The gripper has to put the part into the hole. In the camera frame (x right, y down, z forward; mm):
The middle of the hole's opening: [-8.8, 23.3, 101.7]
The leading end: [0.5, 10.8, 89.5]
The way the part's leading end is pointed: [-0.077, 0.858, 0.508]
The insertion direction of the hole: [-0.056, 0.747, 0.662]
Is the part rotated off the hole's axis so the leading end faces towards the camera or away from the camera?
Towards
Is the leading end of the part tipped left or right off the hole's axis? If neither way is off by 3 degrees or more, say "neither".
neither
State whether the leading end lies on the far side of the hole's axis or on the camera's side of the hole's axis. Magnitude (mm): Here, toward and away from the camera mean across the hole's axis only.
1 mm to the camera's side
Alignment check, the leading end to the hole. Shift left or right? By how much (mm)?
8 mm left
